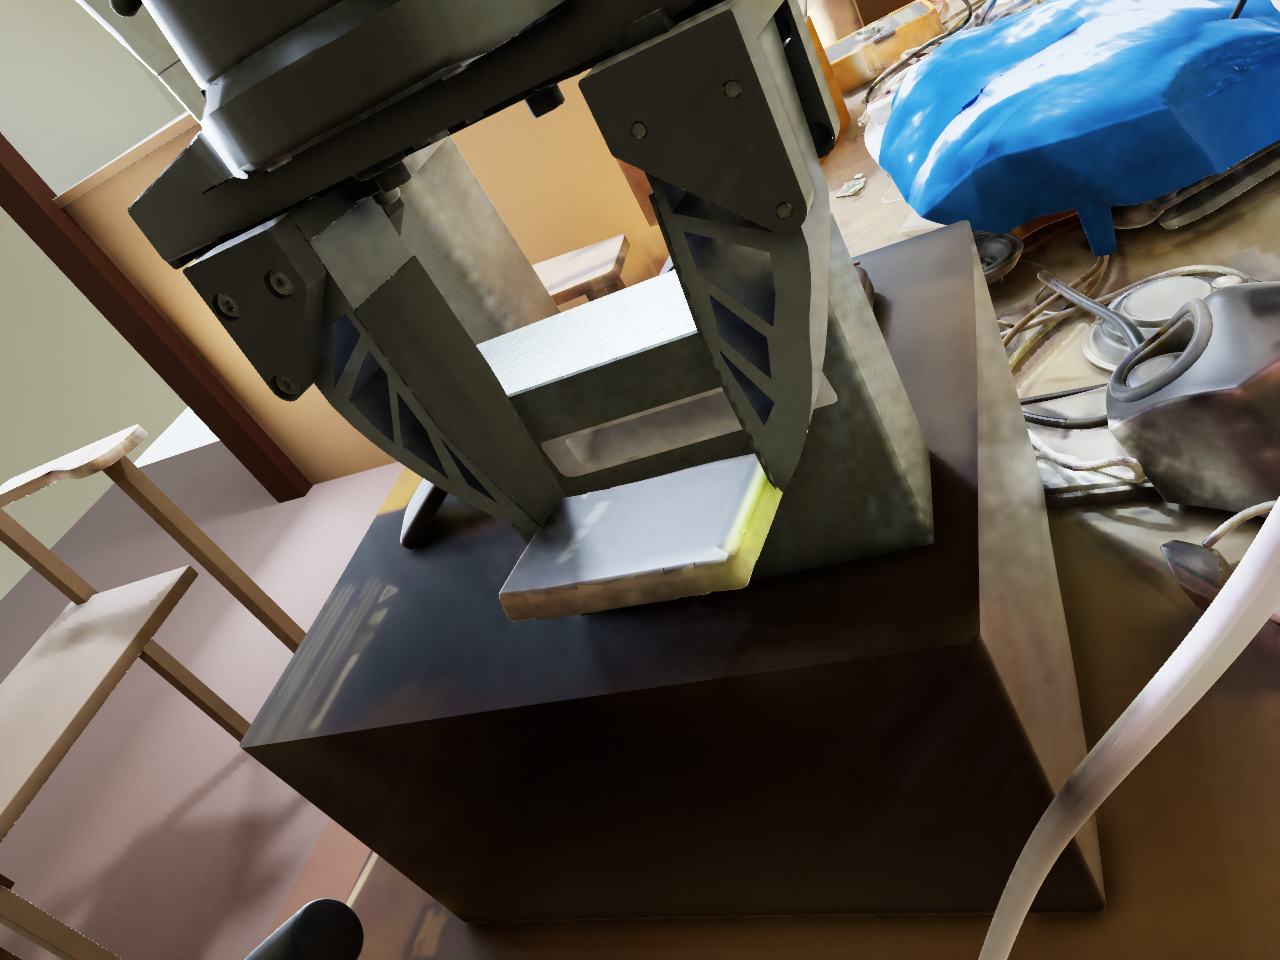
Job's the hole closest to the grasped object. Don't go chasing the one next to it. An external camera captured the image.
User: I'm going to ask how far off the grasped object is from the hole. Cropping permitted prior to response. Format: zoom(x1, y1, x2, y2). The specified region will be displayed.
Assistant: zoom(530, 290, 920, 680)
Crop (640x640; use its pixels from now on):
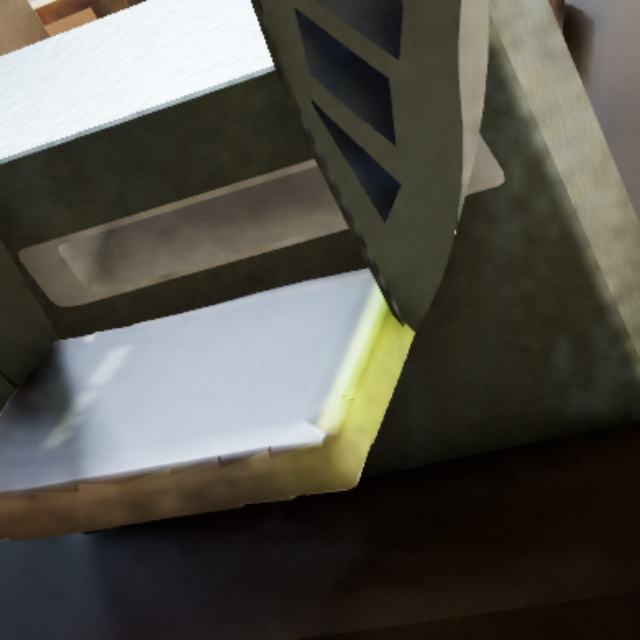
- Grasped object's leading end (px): (221, 318)
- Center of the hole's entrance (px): (246, 219)
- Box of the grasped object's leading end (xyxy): [51, 260, 387, 370]
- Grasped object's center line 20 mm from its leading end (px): (184, 406)
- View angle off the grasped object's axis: 38°
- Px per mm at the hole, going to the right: 6.8
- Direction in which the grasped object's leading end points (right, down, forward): [0.26, -0.56, 0.79]
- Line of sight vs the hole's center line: 39°
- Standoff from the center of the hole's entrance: 22.0 mm
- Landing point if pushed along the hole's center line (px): (248, 220)
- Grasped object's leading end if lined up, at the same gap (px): (220, 317)

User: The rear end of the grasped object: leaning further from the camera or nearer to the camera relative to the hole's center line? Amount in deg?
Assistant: 5° nearer

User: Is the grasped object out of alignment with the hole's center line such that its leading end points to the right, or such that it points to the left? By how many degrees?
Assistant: 5° right

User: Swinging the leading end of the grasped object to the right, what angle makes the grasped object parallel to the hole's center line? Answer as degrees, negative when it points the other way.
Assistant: -5

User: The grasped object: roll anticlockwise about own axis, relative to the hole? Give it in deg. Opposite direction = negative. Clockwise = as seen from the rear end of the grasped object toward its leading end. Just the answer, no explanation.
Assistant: -1

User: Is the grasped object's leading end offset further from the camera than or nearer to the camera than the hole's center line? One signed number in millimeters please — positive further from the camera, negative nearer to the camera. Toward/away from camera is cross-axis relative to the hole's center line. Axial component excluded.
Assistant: +0.1
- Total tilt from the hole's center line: 7°
